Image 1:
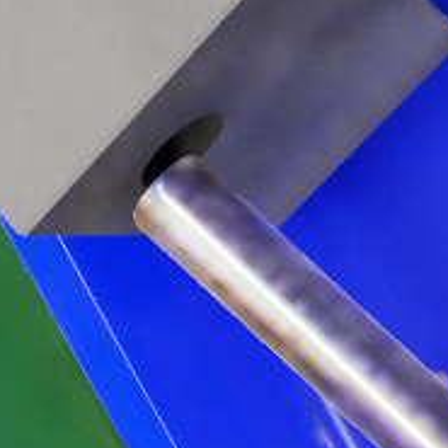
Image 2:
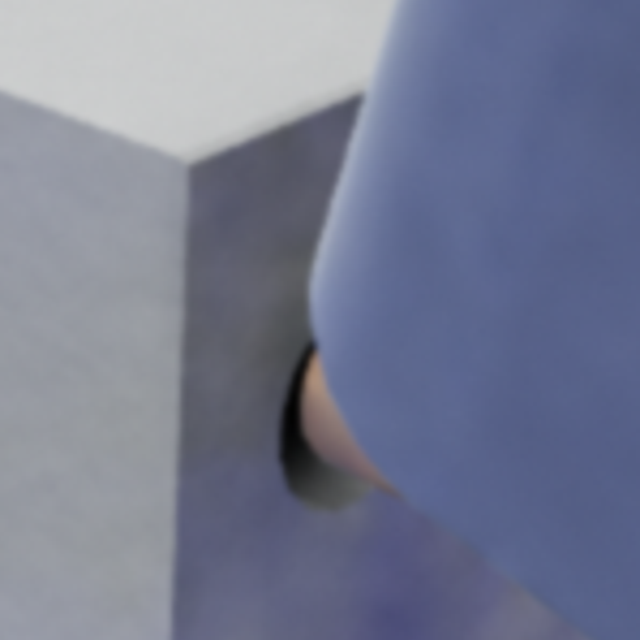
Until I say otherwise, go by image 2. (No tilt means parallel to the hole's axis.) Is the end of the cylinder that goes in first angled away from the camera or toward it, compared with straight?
toward
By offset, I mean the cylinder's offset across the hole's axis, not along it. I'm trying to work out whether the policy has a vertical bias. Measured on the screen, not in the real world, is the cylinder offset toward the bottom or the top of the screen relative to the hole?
Top
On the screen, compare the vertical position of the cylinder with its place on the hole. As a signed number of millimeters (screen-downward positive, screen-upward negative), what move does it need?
+2 mm
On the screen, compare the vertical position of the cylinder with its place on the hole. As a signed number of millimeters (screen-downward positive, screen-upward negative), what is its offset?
-2 mm
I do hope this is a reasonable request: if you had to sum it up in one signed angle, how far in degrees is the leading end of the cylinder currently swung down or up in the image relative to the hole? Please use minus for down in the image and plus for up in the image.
+4°
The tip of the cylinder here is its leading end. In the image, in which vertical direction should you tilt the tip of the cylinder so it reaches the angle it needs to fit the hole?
Down
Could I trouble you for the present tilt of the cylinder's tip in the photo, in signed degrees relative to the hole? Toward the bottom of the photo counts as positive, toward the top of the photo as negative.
-4°
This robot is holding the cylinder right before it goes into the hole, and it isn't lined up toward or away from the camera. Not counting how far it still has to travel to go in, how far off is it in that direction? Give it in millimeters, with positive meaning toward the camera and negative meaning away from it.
+5 mm
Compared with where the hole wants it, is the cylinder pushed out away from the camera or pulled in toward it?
Pulled in
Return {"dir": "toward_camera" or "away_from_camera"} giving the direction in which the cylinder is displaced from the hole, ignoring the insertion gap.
{"dir": "toward_camera"}
